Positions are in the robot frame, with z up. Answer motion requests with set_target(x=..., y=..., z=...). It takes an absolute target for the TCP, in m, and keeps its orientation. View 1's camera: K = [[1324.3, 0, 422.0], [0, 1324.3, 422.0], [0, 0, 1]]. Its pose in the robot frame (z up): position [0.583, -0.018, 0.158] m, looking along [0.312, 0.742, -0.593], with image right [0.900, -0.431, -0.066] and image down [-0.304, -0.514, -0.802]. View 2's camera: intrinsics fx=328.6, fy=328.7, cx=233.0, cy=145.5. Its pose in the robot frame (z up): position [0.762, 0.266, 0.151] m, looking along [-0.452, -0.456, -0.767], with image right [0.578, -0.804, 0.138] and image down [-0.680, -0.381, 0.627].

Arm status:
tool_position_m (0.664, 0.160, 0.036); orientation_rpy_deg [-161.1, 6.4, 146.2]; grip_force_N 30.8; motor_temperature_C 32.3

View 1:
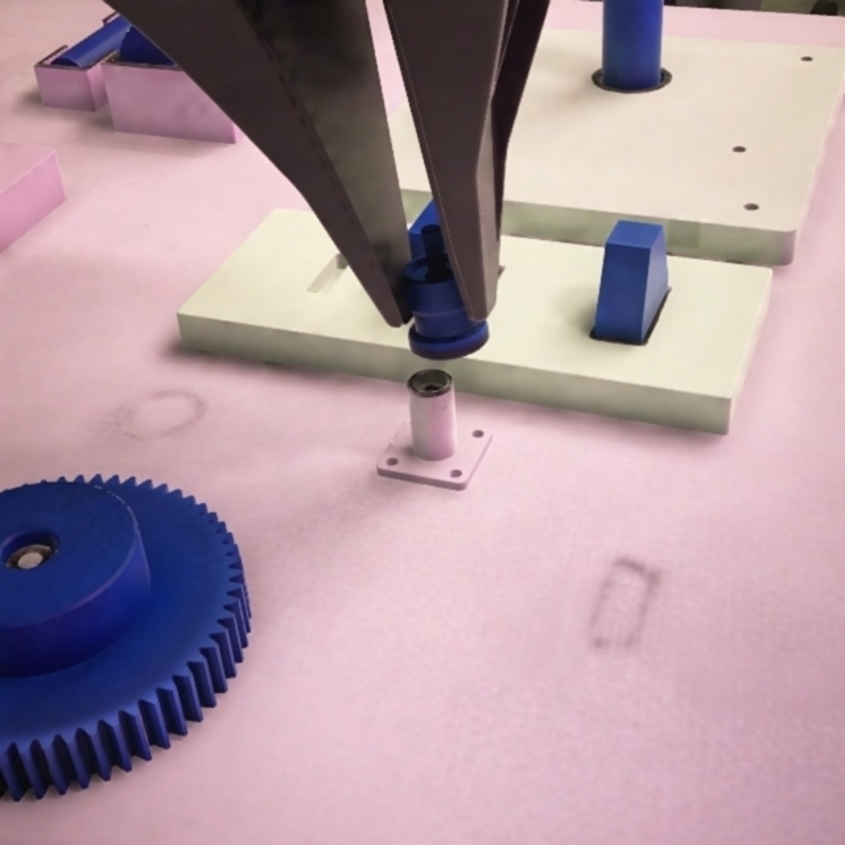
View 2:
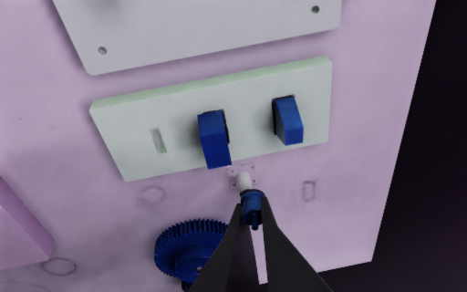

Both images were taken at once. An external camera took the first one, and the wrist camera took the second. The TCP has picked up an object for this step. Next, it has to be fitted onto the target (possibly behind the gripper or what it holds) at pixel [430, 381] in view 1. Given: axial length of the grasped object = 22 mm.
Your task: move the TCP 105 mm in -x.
set_target(x=0.559, y=0.160, z=0.036)

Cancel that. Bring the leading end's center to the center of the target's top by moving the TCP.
set_target(x=0.659, y=0.160, z=0.030)
